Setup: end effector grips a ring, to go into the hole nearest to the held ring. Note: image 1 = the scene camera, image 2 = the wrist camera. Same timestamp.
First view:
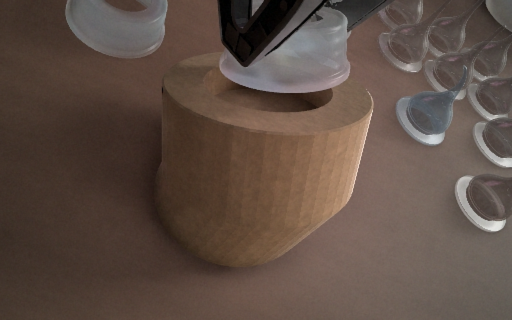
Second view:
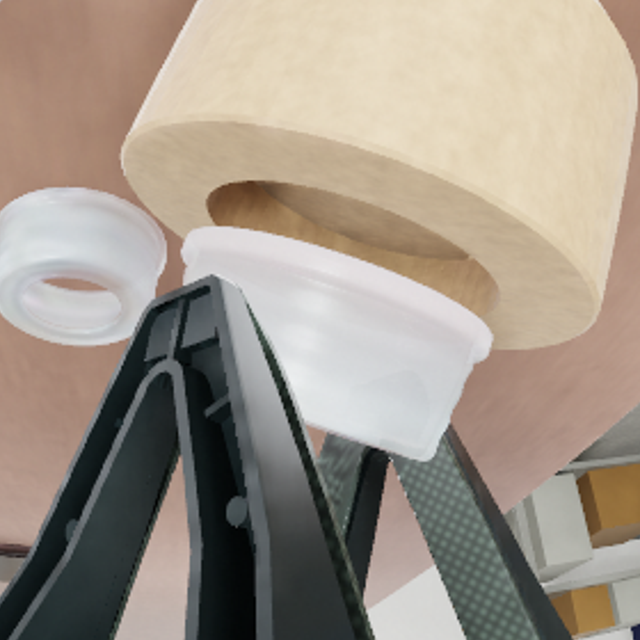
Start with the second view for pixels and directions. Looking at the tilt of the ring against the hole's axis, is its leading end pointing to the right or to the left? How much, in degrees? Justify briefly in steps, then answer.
Leading end at (338, 292)
10 mm back along its center line: (314, 360)
If it were straight, that would be at (313, 359)
The difference has a component of 1.0 px to the right
At about 7.39 px/mm, that's 1.0 / 7.39 = 0.1 mm
Its rear end leans asin(0.1 / 10) = 1° that way, so its leading end points to the left
Answer: 1° left

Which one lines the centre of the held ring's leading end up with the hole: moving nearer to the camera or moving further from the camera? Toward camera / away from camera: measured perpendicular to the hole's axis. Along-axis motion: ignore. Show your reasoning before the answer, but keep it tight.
The second view: leading end at (338, 292), hole at (349, 259)
The first view: leading end at (284, 67), hole at (268, 84)
Let g be the gap along the axis, d the offset away from the second view's camera, and s the offset to the right in the second view
s ≈ 0.0 mm
In the second view it looks 4.9 mm out along the axis: 0.95 g + 0.31 d = 4.9
In the first view it looks 4.6 mm across the axis (right is positive): -1.0 d + 0.06 s = 4.6
Solving: g = 6.7 mm, d = -4.6 mm
Answer: Further

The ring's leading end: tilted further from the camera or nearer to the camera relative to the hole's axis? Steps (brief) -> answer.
Leading end at (338, 292)
10 mm back along its center line: (314, 360)
If it were straight, that would be at (313, 359)
The difference has a component of 0.9 px further from the camera
At about 1.25 px/mm, that's 0.9 / 1.25 = 0.7 mm
Its rear end leans asin(0.7 / 10) = 4° that way, so its leading end points nearer to the camera
Answer: Nearer
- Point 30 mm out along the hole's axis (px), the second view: (278, 453)
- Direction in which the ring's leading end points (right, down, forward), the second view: [0.33, -0.90, 0.28]
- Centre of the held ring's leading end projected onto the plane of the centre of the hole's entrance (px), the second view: (353, 250)
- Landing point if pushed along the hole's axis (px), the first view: (281, 85)
